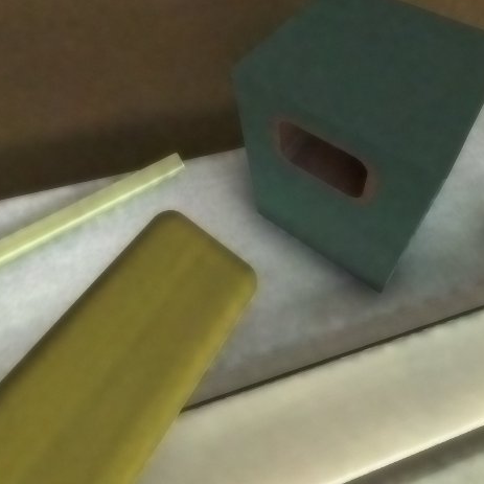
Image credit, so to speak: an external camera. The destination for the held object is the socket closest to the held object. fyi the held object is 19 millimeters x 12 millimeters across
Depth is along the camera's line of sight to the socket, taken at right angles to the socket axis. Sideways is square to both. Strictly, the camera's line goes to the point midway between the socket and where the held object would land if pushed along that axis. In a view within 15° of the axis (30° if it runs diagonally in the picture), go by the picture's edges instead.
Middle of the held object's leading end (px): [213, 244]
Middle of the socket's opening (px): [320, 160]
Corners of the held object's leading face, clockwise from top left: [170, 199], [267, 273], [250, 283], [167, 219]
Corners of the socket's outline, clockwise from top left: [278, 116], [370, 165], [360, 202], [281, 156]
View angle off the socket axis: 61.0°
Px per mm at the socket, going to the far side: 2.1
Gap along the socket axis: 30 mm
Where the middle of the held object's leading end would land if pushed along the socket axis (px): [315, 123]
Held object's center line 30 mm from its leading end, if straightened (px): [37, 452]
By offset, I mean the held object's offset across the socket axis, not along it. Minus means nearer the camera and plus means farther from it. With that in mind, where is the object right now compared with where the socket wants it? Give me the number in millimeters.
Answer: -11 mm
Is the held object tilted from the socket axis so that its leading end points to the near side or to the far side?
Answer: Far side
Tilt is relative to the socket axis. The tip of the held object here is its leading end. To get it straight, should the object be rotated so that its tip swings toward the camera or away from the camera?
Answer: Toward the camera
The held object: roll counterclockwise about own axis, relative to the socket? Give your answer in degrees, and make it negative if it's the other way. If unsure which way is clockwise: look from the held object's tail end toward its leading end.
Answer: -20.4
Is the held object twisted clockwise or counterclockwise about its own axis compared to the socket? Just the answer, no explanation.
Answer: Clockwise
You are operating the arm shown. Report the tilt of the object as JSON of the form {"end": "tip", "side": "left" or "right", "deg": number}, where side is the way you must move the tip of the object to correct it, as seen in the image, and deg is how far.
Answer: {"end": "tip", "side": "right", "deg": 2.8}
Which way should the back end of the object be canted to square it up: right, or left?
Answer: It should be canted left.
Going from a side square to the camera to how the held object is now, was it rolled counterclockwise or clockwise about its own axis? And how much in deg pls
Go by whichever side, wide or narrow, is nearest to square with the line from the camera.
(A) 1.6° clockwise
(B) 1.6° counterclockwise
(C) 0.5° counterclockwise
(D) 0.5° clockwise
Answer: B
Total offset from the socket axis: 12 mm
